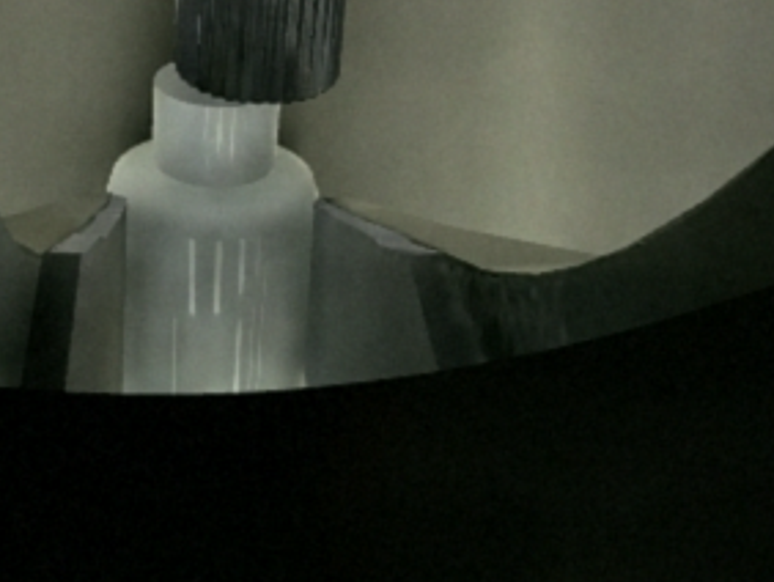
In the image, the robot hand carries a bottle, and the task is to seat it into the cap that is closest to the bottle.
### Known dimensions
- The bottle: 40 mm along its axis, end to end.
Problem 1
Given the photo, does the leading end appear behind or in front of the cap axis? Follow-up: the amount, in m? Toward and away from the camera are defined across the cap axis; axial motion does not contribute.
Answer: In front, 0.002 m
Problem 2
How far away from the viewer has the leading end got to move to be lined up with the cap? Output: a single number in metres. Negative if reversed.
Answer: 0.002
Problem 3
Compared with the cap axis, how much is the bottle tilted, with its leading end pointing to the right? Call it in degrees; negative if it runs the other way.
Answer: -0.1
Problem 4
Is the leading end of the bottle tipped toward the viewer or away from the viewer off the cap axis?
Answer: Away
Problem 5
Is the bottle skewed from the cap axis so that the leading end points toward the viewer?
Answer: No
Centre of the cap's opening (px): (256, 71)
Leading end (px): (217, 80)
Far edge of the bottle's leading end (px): (219, 56)
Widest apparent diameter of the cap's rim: 135 px
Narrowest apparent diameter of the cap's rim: 57 px
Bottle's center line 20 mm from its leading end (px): (209, 262)
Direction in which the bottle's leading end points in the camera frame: [0.04, -0.88, -0.47]
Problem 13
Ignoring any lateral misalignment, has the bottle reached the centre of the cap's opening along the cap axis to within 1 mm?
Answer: Yes
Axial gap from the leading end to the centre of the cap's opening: 0.000 m
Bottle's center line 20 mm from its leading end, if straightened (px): (209, 258)
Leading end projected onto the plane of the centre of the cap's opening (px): (217, 78)
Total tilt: 1.8°
